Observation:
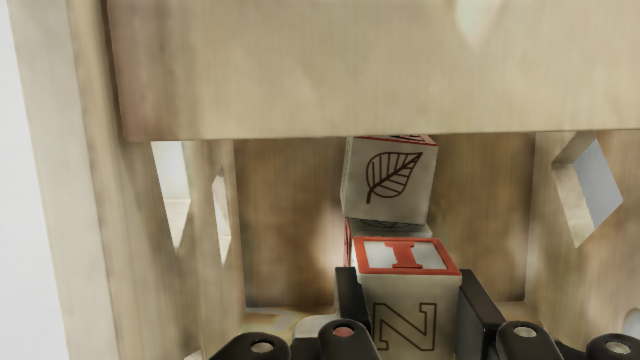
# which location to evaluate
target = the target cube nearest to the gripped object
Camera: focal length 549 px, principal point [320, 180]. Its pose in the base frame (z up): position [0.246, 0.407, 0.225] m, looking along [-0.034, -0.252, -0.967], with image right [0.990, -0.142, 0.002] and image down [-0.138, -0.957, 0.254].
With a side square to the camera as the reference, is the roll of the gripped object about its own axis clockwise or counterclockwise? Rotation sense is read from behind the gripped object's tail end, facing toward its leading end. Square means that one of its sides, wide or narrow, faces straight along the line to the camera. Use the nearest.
Clockwise

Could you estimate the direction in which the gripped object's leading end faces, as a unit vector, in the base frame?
[-0.01, 0.00, -1.00]

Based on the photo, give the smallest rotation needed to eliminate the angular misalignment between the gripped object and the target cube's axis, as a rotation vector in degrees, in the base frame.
[0, 0, 0]

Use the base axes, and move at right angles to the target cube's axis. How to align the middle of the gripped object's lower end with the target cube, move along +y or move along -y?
-y

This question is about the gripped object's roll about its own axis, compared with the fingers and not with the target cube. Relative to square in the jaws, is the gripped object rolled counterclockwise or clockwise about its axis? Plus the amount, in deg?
Clockwise, 1°

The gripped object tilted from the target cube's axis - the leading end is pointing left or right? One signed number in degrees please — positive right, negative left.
0

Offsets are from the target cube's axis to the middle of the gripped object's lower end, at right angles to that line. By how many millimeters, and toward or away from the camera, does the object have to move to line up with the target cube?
3.5 mm away from the camera.

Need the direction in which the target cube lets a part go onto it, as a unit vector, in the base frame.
[0.00, 0.00, -1.00]
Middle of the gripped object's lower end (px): [393, 278]
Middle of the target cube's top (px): [389, 270]
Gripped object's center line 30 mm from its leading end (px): [407, 323]
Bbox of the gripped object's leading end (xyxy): [348, 235, 440, 320]
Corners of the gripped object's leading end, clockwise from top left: [352, 235], [440, 237], [433, 320], [348, 319]
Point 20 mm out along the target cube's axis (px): [397, 295]

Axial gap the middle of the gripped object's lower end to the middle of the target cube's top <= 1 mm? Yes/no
No
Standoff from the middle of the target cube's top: 14.6 mm
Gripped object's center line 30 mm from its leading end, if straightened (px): [407, 323]
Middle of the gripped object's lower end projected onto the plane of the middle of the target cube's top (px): [388, 261]
